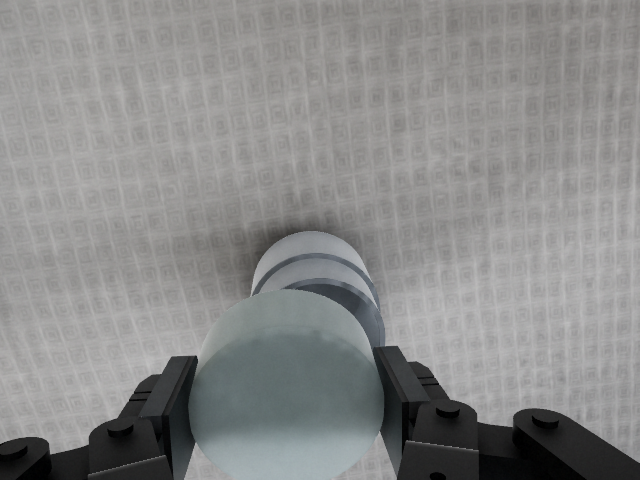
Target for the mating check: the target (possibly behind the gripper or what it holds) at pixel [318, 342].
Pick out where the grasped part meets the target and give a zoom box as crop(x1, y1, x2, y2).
crop(150, 170, 460, 480)
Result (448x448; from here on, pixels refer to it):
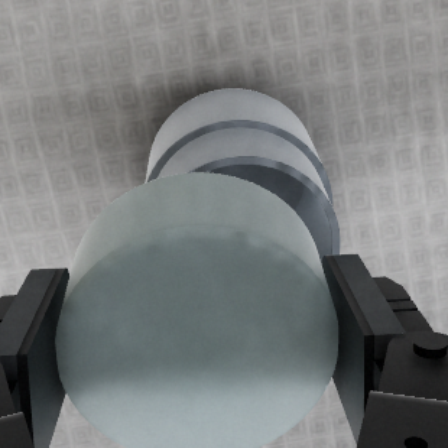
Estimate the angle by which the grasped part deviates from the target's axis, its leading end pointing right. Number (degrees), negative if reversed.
0
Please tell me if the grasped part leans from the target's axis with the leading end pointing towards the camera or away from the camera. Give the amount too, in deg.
towards, 5°
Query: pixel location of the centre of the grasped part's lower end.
(197, 283)
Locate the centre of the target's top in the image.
(243, 248)
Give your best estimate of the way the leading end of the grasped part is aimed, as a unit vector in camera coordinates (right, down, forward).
[-0.07, -0.35, 0.93]
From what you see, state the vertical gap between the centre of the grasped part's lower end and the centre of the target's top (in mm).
16 mm
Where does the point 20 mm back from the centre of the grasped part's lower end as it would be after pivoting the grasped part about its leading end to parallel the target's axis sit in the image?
(198, 339)
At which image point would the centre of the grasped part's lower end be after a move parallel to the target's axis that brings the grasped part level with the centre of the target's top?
(197, 249)
